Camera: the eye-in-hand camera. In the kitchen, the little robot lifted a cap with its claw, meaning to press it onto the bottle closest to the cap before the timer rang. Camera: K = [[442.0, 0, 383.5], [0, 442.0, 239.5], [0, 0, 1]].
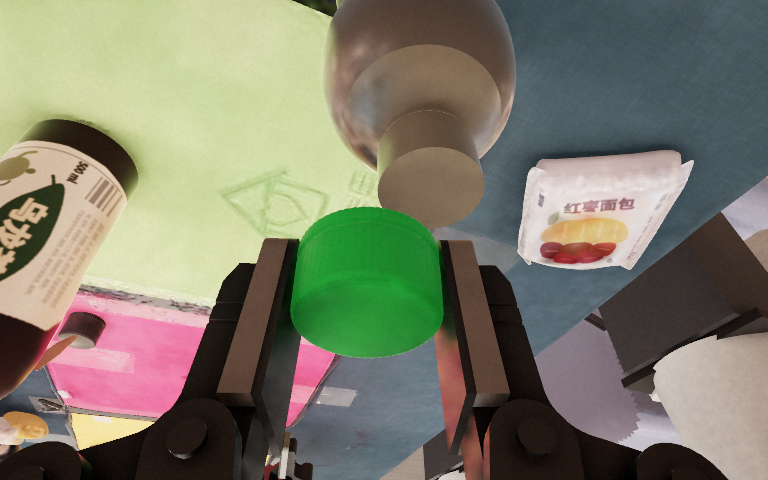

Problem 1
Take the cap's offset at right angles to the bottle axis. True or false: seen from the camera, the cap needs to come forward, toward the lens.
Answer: True

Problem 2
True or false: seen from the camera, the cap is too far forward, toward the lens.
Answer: False

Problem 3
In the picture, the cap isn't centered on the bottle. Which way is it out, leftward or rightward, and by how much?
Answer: Leftward, 14.9 mm

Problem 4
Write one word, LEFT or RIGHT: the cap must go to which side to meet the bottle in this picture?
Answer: RIGHT

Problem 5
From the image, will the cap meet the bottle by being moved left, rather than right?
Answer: No
